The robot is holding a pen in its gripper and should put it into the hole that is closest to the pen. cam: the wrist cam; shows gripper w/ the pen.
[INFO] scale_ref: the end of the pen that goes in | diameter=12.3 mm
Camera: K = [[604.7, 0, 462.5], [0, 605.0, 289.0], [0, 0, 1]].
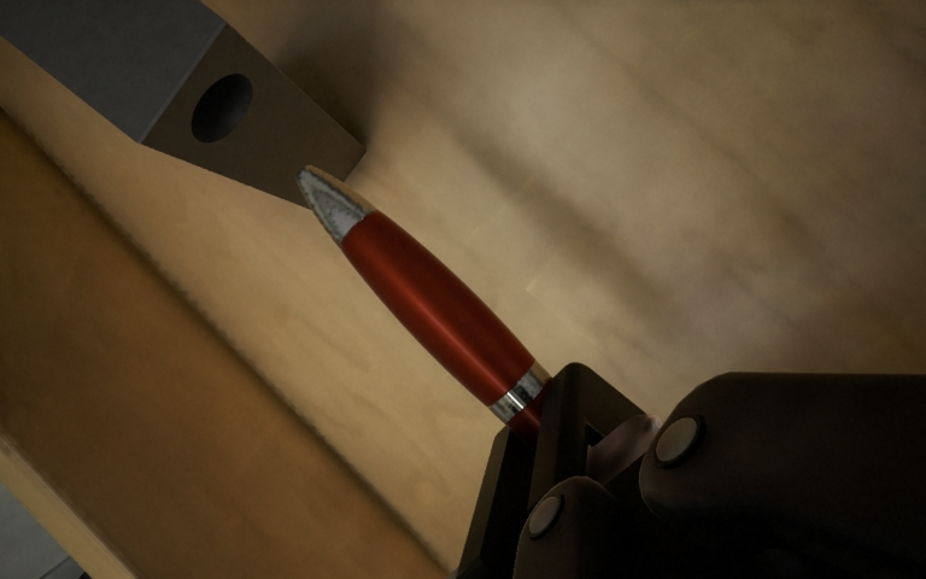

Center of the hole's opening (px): (223,109)
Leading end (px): (302,171)
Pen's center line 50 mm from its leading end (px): (497,372)
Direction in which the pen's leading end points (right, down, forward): [-0.70, -0.71, 0.08]
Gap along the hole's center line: 21.5 mm
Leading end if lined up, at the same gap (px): (310,176)
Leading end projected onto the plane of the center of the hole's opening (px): (212,101)
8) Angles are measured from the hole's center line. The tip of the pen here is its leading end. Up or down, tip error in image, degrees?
Up 8°
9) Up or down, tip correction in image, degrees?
Down 8°
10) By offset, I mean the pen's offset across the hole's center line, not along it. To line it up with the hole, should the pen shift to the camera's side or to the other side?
the other side
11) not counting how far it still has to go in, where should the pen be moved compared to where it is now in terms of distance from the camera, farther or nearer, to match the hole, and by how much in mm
farther, 4.2 mm
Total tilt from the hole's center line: 8°
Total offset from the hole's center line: 4.2 mm
